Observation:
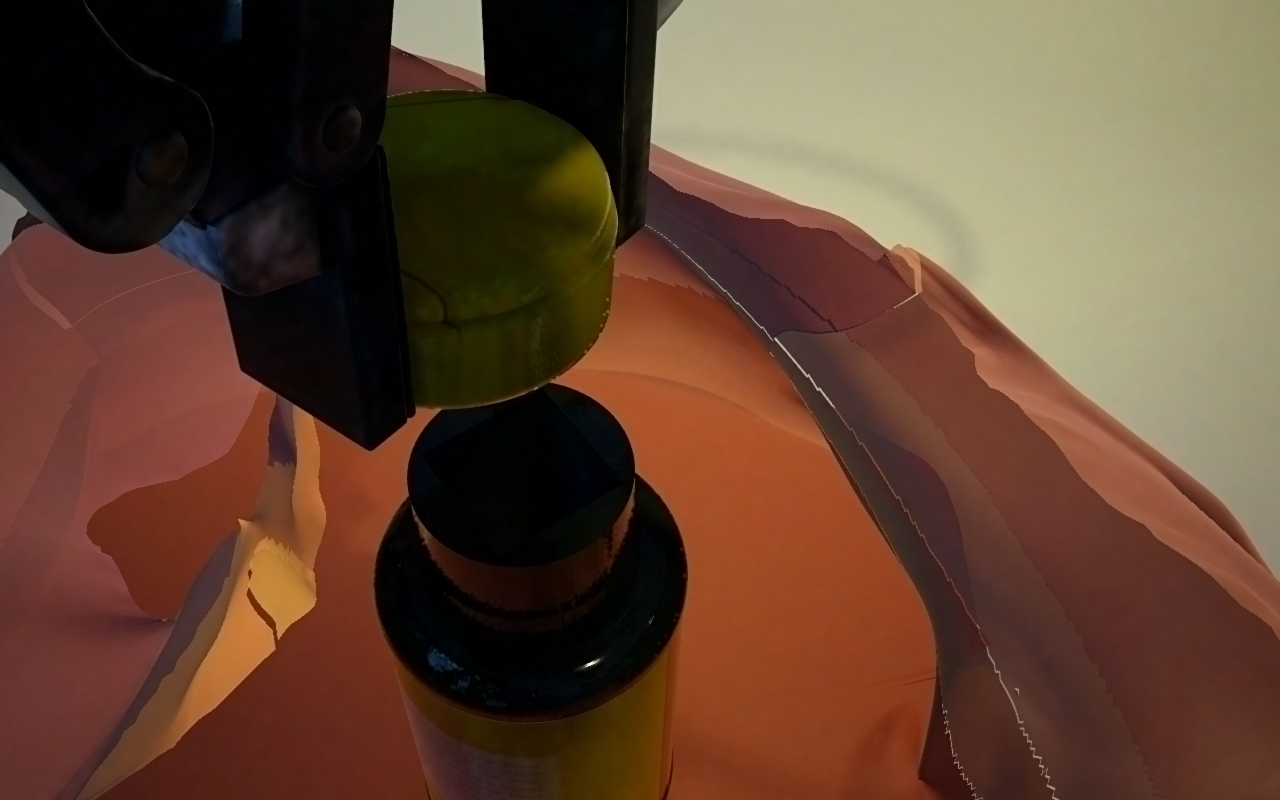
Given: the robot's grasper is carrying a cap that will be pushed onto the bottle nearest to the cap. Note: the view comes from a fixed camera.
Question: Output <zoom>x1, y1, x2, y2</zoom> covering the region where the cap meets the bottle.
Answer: <zoom>190, 10, 810, 630</zoom>
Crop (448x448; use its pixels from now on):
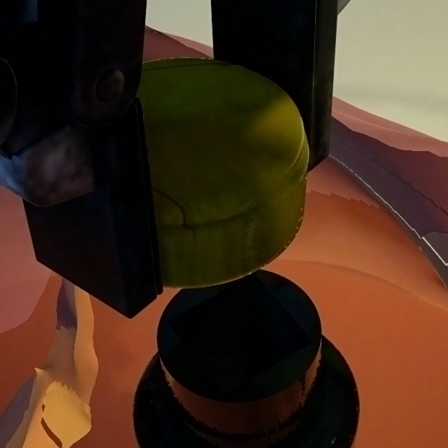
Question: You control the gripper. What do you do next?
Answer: Tilt the cap's upper end 2° left and 5° to the near side, pivoting on its lower end. Shift the cap 6.5 mm right and 3.2 mm to the near side. Then push it straight on.
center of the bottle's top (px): [239, 331]
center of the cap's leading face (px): [188, 203]
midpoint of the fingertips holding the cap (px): [193, 210]
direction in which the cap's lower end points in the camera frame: [-0.04, 0.69, 0.73]
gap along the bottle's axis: 34.8 mm
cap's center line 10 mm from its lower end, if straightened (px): [182, 162]
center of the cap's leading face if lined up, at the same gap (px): [228, 213]
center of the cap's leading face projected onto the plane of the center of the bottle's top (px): [205, 322]
